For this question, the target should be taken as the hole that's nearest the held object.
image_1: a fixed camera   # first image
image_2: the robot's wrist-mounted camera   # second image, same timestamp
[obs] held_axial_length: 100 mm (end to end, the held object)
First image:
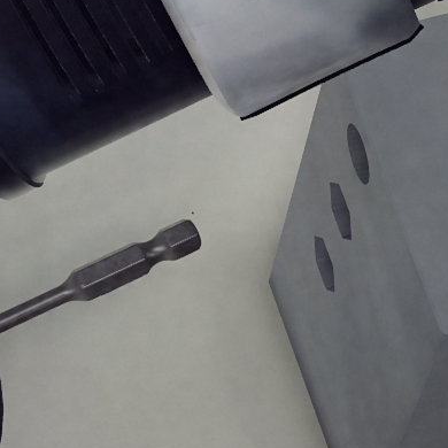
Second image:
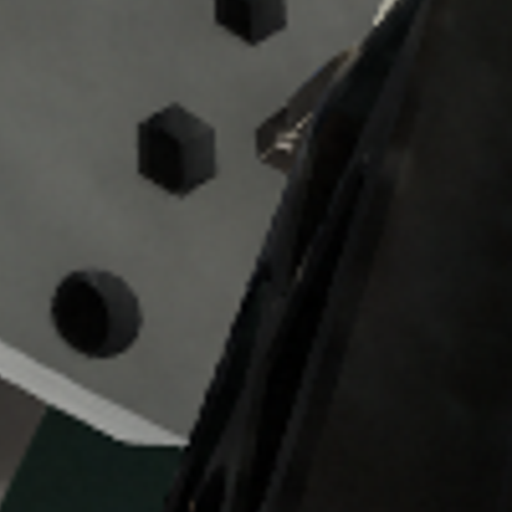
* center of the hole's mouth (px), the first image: (340, 211)
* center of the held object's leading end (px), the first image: (195, 232)
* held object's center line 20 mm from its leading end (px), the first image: (104, 274)
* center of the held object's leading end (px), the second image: (279, 147)
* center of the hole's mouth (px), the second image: (177, 150)
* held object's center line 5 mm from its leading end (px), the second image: (294, 135)
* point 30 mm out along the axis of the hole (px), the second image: (280, 108)
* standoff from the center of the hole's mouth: 0.0302 m
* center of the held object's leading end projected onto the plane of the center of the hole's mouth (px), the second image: (174, 184)
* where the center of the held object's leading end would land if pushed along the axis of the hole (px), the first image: (340, 193)
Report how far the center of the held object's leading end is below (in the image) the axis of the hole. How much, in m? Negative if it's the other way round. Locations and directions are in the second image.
0.0043
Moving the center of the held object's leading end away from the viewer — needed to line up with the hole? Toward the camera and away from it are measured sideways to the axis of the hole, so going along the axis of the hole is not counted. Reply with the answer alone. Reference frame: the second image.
yes
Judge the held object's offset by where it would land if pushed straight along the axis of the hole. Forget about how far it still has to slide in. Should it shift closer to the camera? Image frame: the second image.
No
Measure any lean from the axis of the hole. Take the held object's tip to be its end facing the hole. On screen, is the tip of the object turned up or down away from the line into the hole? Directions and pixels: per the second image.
down
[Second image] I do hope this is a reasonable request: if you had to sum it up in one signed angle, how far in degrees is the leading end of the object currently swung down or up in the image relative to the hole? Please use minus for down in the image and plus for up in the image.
-9°
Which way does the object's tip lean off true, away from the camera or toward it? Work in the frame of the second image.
Away
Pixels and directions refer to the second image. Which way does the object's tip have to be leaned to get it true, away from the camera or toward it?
Toward
